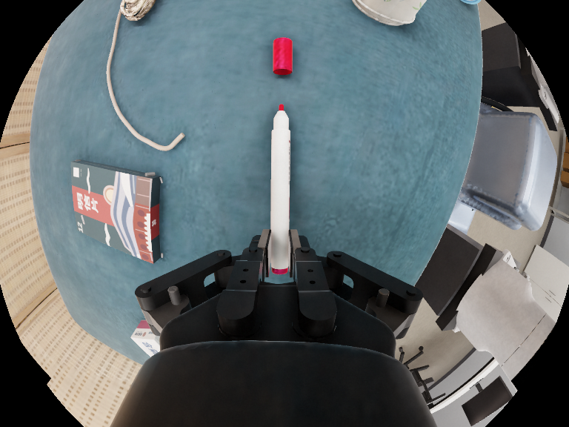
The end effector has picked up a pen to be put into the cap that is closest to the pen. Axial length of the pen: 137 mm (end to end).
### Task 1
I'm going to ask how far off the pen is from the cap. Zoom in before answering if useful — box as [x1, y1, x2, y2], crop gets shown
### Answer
[220, 40, 330, 150]
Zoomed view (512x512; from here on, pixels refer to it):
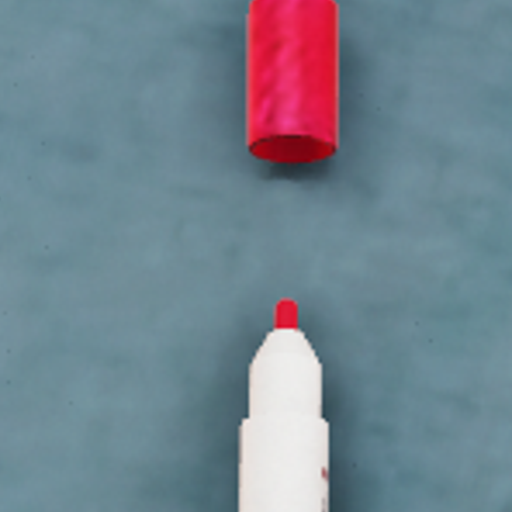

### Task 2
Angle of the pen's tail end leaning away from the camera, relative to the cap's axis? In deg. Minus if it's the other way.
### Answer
-16

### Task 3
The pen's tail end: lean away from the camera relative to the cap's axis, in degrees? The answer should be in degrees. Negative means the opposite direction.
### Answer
-16

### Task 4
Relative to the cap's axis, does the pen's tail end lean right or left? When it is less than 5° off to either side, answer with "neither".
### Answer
neither

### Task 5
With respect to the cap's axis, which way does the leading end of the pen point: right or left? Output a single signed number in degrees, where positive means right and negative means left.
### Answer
1

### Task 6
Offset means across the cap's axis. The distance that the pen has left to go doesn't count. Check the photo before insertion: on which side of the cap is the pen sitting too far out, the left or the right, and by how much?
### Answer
The left, 1.0 mm

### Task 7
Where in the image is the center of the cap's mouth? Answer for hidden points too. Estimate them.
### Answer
[292, 150]

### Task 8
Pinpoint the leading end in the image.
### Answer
[286, 300]

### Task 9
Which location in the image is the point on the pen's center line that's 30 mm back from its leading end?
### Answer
[284, 458]

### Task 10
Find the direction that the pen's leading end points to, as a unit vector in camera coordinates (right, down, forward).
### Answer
[0.01, -1.00, -0.07]

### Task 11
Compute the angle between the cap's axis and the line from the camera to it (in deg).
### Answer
70°

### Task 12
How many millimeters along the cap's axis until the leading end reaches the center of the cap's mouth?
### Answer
28.6 mm

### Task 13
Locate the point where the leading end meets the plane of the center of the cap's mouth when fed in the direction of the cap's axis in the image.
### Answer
[287, 153]

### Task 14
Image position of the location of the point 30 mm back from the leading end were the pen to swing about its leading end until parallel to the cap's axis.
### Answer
[286, 465]

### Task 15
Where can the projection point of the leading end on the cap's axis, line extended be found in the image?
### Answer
[292, 298]
